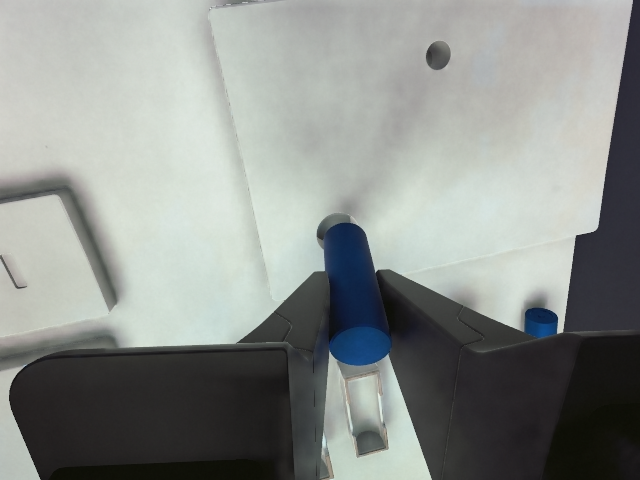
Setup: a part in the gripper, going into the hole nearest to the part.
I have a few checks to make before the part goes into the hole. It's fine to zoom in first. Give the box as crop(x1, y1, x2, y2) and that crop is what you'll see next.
crop(230, 160, 460, 390)
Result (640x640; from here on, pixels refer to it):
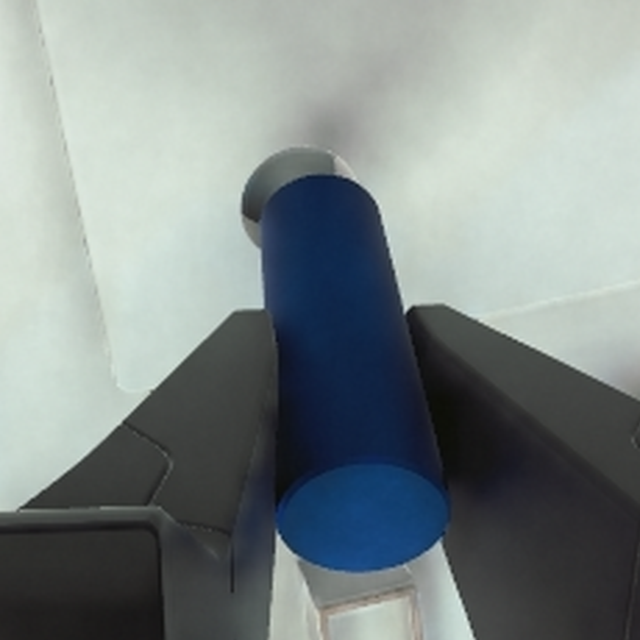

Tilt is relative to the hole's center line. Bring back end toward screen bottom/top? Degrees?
Toward screen top, 12.3°

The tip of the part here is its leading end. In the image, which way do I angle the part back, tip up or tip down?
Tip down

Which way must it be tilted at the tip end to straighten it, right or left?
left

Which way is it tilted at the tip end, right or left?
right

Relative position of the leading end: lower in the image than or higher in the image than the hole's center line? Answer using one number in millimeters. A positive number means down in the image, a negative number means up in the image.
-2

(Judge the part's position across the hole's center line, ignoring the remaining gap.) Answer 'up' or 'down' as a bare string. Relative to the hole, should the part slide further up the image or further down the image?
down

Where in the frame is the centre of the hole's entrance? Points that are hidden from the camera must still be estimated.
[300, 204]

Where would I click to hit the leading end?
[320, 223]

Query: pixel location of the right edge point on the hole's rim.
[358, 201]

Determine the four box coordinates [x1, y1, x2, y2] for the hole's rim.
[241, 147, 357, 259]

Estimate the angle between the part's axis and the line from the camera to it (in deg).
33.3

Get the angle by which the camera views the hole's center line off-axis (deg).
23.1

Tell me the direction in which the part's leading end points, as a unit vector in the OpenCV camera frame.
[-0.02, -0.54, 0.84]

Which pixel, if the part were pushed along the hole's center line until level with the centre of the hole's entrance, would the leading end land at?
[299, 192]

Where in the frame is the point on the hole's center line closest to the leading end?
[321, 236]

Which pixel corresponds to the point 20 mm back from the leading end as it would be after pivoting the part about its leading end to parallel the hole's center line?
[361, 285]
